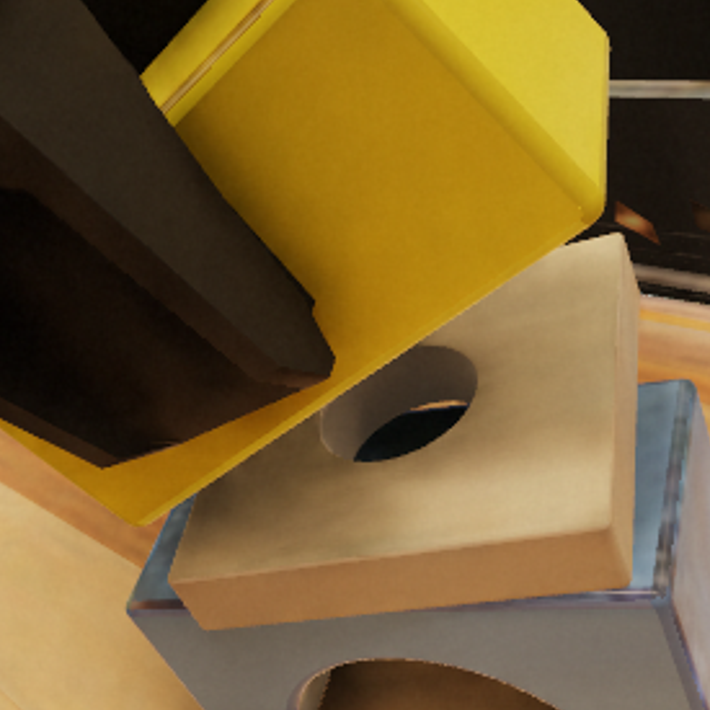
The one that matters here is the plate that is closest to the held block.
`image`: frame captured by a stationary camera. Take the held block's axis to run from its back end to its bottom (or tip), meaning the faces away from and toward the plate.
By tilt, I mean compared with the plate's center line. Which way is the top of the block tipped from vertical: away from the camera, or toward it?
away
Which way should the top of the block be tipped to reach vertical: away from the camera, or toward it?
toward
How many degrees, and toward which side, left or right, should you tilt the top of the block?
20.9 degrees, right
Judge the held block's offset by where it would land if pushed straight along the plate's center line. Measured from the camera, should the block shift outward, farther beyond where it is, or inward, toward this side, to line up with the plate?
Outward
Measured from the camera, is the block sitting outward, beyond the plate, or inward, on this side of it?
Inward
